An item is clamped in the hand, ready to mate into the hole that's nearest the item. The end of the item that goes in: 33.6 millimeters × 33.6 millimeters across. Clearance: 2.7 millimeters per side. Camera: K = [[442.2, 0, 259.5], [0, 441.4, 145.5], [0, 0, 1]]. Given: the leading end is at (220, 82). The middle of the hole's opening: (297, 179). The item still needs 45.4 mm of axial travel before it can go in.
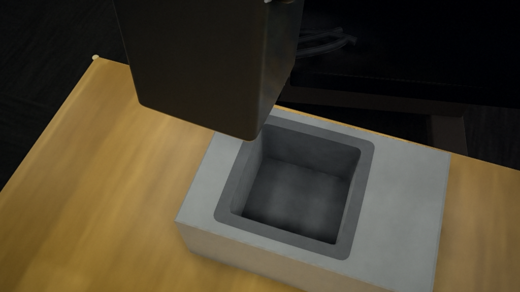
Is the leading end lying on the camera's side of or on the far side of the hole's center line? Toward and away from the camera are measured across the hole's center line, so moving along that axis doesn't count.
Far side

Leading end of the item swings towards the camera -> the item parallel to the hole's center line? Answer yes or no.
No

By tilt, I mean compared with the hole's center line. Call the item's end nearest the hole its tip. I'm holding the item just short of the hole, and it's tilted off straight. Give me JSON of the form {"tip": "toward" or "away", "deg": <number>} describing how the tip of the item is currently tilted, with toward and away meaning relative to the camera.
{"tip": "toward", "deg": 6.5}

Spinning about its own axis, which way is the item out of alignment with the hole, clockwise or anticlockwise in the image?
It's out clockwise.

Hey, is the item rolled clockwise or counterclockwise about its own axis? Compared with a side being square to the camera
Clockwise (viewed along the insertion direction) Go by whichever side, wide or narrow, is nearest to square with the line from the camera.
Clockwise

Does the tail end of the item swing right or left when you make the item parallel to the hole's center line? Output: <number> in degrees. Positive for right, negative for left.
-4.3

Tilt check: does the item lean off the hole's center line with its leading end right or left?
Left

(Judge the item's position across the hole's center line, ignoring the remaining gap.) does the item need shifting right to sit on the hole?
yes

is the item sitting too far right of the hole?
no

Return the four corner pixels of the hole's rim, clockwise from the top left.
(262, 121), (363, 148), (338, 247), (226, 212)

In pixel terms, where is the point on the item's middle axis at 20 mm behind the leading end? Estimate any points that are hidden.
(218, 23)

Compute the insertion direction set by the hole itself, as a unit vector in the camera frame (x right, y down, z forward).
[0.02, 0.51, 0.86]

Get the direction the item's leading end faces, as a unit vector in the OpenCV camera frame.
[-0.05, 0.60, 0.79]

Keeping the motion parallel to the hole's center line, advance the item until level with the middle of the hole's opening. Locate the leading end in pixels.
(232, 162)

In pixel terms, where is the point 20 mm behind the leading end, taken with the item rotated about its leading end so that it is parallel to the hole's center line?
(212, 29)
